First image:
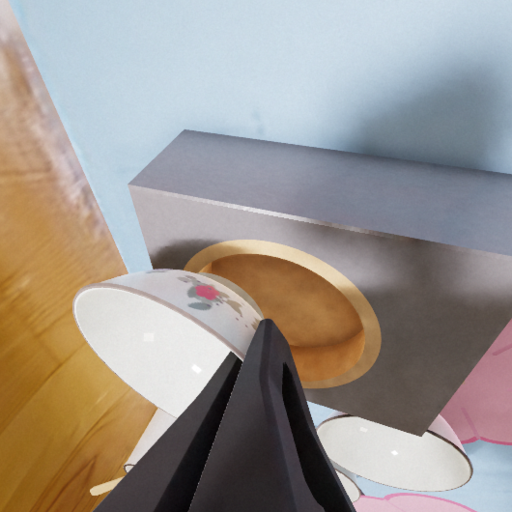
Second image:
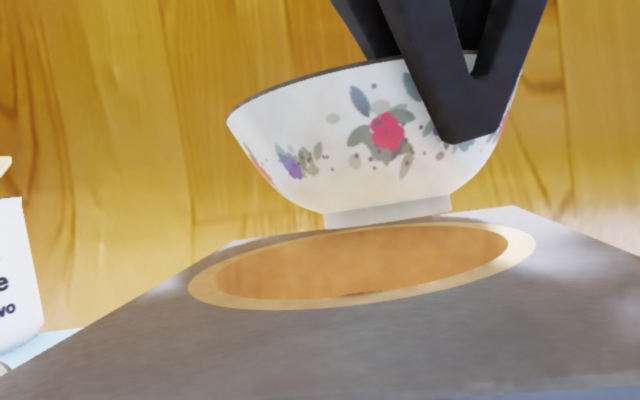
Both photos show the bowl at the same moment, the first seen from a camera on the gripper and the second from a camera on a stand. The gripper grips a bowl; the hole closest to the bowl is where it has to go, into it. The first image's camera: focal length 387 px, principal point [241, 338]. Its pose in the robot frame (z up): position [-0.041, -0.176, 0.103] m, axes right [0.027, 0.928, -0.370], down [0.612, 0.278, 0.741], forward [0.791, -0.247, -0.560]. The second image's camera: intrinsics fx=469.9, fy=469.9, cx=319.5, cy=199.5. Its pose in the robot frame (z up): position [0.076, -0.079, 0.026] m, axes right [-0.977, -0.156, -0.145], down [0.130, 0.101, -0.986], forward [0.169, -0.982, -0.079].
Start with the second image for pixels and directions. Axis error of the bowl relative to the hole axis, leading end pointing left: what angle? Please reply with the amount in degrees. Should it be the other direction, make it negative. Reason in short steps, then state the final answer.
Leading end at [387, 219]
30 mm back along its center line: [372, 125]
If it were straight, that would be at [374, 124]
The difference has a component of 1.9 px left
At about 3.22 px/mm, that's 1.9 / 3.22 = 0.6 mm
Its rear end leans asin(0.6 / 30) = 1° that way, so its leading end points right
Answer: -1

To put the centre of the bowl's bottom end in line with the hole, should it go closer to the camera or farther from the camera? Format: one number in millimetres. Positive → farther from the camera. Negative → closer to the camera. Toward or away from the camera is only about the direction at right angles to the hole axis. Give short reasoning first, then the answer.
The second image: leading end at [387, 219], hole at [356, 253]
The first image: leading end at [222, 309], hole at [272, 326]
Let g be the gap along the axis, d the offset away from the second image's camera, and s the offset to the right in the second image
s ≈ 10.5 mm
In the second image it looks 9.4 mm out along the axis: 0.98 g + 0.2 d - 0.01 s = 9.4
In the first image it looks -22.2 mm across the axis (right is positive): -0.96 d - 0.29 s = -22.2
Solving: g = 5.6 mm, d = 20.0 mm
Answer: -20.0

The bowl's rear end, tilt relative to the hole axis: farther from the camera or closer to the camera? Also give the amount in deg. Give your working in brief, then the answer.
If it were straight, the bowl would be seen about 82° from end-on
It's seen about 88° from end-on
Its rear end leans 88 - 82 = 6° farther from the camera, so its leading end points closer to the camera
Answer: 6° farther

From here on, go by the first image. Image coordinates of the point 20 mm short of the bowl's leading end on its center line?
[198, 344]

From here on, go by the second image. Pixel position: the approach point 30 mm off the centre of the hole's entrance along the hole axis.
[340, 145]

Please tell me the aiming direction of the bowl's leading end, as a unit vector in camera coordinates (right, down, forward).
[0.15, 0.99, -0.02]

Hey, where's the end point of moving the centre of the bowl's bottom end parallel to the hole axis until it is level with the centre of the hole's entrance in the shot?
[389, 236]

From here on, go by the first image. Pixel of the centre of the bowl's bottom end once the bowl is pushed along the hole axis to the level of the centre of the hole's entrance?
[227, 300]

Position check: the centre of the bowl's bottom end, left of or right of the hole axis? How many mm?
22.4 mm left

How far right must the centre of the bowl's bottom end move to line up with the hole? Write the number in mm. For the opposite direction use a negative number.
22.4
